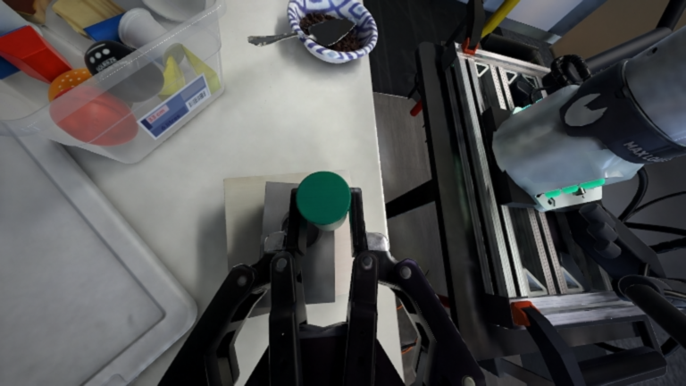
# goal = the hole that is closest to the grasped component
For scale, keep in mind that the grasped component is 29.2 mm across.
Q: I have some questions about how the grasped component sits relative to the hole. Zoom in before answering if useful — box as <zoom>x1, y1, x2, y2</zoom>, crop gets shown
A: <zoom>250, 110, 410, 270</zoom>
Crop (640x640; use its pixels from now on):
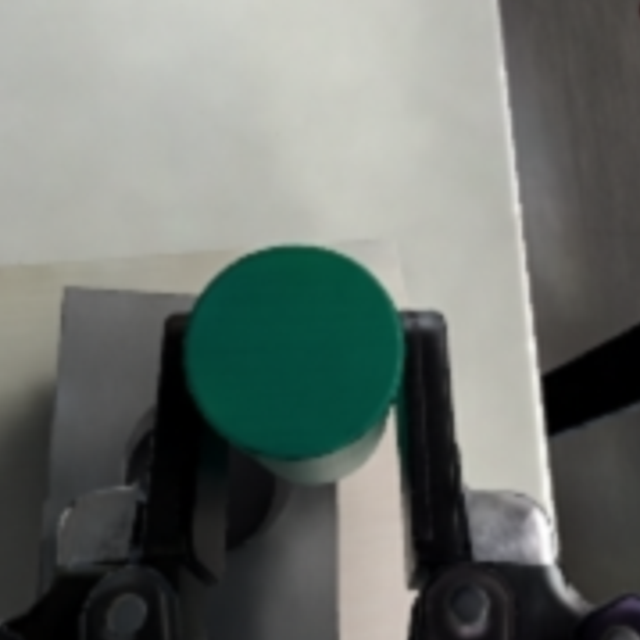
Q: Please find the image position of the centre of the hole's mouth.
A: (210, 466)
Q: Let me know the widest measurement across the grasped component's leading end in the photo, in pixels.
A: 146 px
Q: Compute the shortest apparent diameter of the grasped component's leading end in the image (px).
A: 143 px
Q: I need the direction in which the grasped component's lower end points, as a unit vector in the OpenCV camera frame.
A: [-0.02, 0.23, 0.97]
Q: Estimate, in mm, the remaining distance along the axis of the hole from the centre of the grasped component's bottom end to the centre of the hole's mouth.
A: Can't tell exactly when looking along the axis: about 0 to 17 mm. A look from the side would settle it.
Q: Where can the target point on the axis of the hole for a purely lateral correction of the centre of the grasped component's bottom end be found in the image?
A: (212, 462)
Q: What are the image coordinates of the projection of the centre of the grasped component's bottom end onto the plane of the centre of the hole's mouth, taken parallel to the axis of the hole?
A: (309, 416)
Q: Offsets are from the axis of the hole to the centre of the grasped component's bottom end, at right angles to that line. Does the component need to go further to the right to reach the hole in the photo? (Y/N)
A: N
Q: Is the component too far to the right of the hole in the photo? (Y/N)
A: Y
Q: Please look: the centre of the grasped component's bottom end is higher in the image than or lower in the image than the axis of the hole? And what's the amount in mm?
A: Higher, 11.1 mm
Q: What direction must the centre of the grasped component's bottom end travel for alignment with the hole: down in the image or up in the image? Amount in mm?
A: Down, 11.1 mm
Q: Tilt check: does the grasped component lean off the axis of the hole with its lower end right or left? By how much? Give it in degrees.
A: Right, 13.4 degrees
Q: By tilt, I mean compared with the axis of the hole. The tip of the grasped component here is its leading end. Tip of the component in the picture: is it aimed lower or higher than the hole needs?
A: higher
